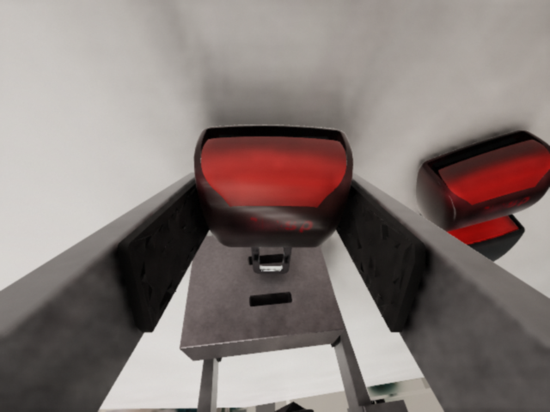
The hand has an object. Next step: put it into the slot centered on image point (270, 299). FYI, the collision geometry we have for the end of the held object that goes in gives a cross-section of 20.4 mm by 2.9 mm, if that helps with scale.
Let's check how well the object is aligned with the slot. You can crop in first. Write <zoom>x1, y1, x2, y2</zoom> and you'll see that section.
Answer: <zoom>180, 160, 370, 350</zoom>
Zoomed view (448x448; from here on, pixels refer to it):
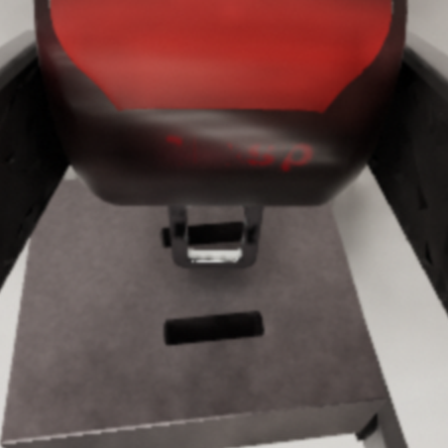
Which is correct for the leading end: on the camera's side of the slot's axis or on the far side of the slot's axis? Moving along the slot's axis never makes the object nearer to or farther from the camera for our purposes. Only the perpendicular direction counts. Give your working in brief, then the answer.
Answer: Leading end at (214, 264), slot at (213, 327)
Gap along the axis ≈ 3.2 mm
Pushed straight in, it lands at (214, 270)
Its miss has a component of 57.1 px away from the camera
Scale that way ≈ 3.93 px/mm
Offset = 57.1 / 3.93 = 14.5 mm
=> Far side
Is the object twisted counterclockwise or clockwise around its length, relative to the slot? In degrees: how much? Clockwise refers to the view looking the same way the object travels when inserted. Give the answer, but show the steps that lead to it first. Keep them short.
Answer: Across its leading end, its midline runs from (177, 264) to (250, 264)
Matched to the slot, that would run from (177, 267) to (250, 261)
So it's rolled about 6° clockwise
=> 6° clockwise
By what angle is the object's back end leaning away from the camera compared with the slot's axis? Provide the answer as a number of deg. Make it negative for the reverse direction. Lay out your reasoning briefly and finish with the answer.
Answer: Leading end at (214, 264)
50 mm back along its center line: (217, 135)
If it were straight, that would be at (220, 134)
The difference has a component of 1.5 px towards the camera
At about 4.14 px/mm, that's 1.5 / 4.14 = 0.4 mm
Its back end leans asin(0.4 / 50) = 0° that way
=> 0
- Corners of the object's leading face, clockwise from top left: (178, 259), (250, 259), (251, 270), (177, 269)
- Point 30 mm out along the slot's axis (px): (217, 267)
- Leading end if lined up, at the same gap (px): (214, 322)
